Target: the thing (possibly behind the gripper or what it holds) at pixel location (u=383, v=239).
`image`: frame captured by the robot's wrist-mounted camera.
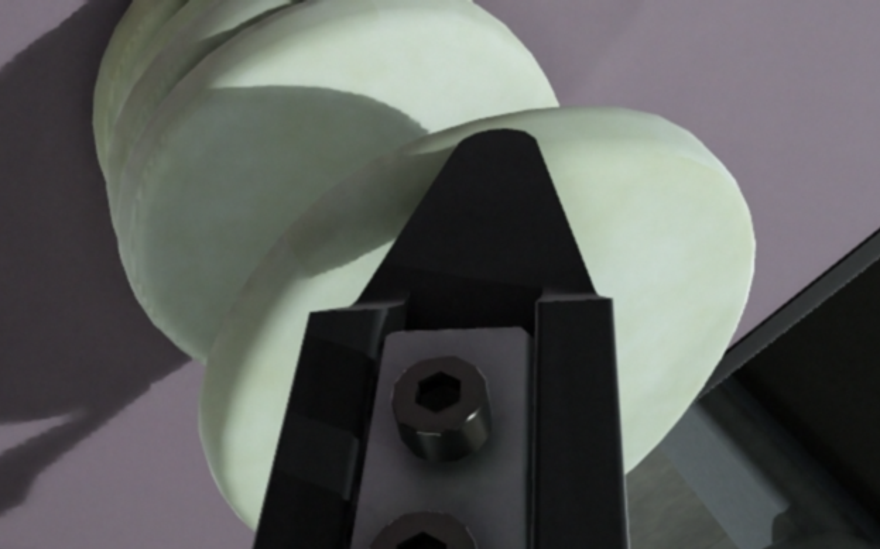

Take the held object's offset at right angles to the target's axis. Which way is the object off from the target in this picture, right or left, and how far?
Right, 5.6 mm

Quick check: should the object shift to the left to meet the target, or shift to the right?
It should shift to the left.

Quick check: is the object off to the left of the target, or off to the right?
It's off to the right.

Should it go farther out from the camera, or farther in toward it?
Farther out from the camera, 3.0 mm.

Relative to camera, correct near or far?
Far
